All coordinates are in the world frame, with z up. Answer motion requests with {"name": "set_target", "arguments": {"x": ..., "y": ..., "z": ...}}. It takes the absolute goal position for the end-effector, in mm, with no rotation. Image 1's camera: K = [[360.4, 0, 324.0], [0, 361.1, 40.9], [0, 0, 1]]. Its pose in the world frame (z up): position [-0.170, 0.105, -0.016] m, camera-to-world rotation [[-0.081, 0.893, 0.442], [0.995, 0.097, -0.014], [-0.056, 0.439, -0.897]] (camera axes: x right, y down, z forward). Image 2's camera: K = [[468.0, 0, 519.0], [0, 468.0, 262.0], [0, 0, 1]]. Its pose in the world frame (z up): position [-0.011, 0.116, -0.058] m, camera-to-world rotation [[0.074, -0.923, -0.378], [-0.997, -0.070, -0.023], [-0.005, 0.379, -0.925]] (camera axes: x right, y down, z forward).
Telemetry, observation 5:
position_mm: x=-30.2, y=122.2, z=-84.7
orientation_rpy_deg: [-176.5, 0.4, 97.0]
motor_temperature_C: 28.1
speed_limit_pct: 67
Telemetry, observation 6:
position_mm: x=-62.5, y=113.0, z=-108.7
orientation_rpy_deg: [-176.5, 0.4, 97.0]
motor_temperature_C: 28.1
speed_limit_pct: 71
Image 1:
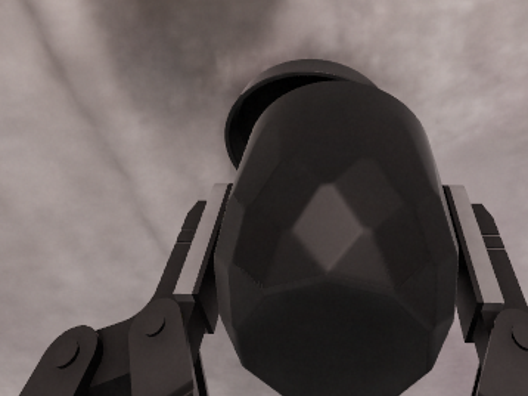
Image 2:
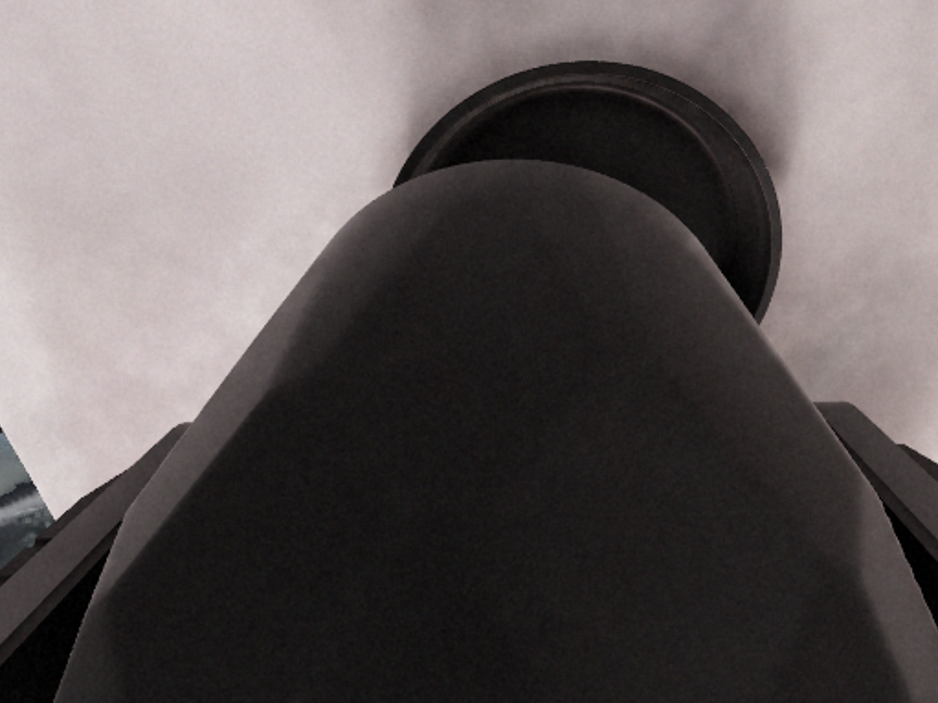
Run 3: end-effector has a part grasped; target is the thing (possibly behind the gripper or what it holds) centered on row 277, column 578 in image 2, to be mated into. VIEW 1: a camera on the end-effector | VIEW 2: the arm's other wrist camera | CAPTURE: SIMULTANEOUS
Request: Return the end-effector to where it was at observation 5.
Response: {"name": "set_target", "arguments": {"x": -30.2, "y": 122.2, "z": -84.7}}
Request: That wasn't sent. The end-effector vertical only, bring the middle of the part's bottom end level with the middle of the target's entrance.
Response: {"name": "set_target", "arguments": {"x": -62.5, "y": 113.0, "z": -127.3}}
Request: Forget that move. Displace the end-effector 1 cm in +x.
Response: {"name": "set_target", "arguments": {"x": -52.5, "y": 113.0, "z": -108.7}}
